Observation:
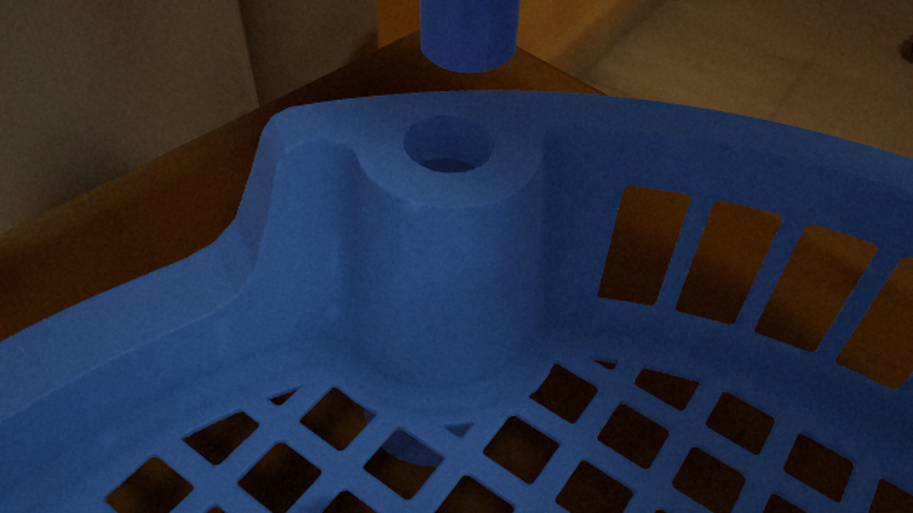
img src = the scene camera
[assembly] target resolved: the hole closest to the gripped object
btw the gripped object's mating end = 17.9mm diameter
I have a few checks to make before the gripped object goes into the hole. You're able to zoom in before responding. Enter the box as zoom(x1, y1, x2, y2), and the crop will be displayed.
zoom(310, 0, 580, 270)
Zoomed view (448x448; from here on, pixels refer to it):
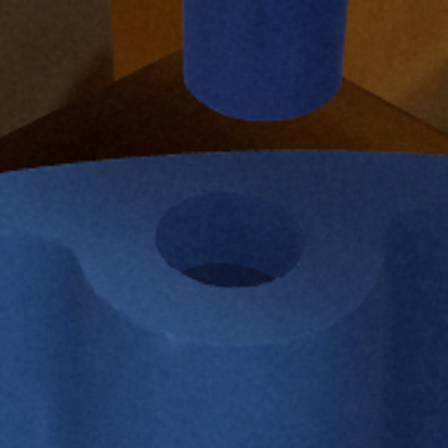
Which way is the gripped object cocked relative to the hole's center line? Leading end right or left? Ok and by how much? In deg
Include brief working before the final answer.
Leading end at x=262, y=84
10 mm back along its center line: x=265, y=0
If it were straight, that would be at x=269, y=3
The difference has a component of 4.1 px left
At about 9.22 px/mm, that's 4.1 / 9.22 = 0.4 mm
Its top leans asin(0.4 / 10) = 2° that way, so its leading end points right
Answer: Right, 2 deg
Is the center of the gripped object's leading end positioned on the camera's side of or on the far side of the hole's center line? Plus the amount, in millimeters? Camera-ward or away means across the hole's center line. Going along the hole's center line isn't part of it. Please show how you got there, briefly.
Leading end at x=262, y=84, hole at x=230, y=237
Gap along the axis ≈ 21.3 mm
Pushed straight in, it lands at x=250, y=232
Its miss has a component of 6.5 px away from the camera
Scale that way ≈ 5.03 px/mm
Offset = 6.5 / 5.03 = 1.3 mm
Answer: Far side, 1.3 mm
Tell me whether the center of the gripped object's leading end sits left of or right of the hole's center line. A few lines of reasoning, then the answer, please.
Leading end at x=262, y=84, hole at x=230, y=237
Gap along the axis ≈ 21.3 mm
Pushed straight in, it lands at x=250, y=232
Its miss has a component of 19.9 px right
Scale that way ≈ 7.93 px/mm
Offset = 19.9 / 7.93 = 2.5 mm
Answer: Right
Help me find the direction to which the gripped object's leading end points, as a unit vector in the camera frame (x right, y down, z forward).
[-0.02, 0.71, 0.70]
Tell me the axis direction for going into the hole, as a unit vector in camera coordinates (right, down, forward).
[-0.06, 0.68, 0.73]
